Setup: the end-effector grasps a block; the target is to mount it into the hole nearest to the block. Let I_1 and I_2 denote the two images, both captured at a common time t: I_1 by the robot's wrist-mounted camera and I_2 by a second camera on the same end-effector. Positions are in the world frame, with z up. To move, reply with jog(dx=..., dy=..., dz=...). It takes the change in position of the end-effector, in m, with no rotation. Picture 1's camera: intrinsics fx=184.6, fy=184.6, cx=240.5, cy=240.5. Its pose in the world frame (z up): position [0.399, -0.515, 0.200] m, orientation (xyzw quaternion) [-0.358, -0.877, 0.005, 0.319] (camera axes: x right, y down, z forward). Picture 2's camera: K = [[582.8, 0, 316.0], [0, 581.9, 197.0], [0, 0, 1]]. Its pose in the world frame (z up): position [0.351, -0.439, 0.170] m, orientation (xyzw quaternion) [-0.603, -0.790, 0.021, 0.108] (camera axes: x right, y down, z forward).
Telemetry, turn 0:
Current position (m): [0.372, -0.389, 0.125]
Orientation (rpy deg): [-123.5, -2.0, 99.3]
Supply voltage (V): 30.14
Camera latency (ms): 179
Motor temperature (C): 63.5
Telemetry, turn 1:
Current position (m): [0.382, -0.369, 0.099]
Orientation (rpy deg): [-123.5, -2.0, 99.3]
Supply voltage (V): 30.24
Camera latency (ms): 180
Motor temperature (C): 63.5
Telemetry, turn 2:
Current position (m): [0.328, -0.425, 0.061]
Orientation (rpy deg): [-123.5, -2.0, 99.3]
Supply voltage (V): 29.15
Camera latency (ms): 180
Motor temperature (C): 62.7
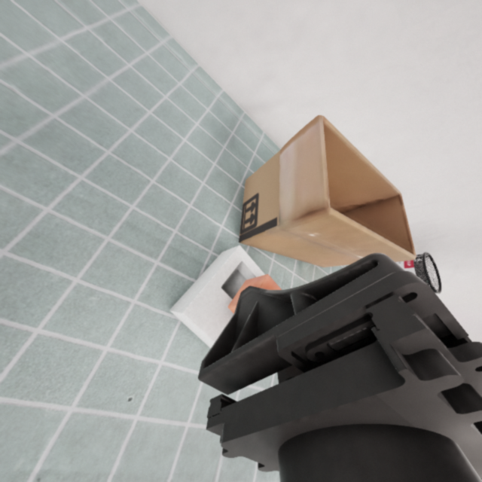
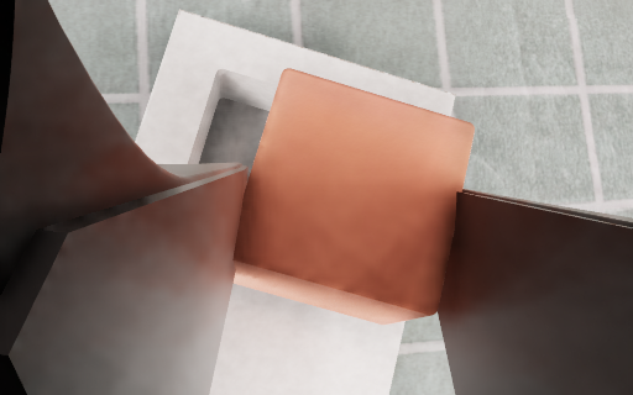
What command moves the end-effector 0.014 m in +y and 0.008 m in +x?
jog(dx=0.008, dy=0.014, dz=0.000)

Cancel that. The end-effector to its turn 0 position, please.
jog(dx=0.044, dy=0.036, dz=0.064)
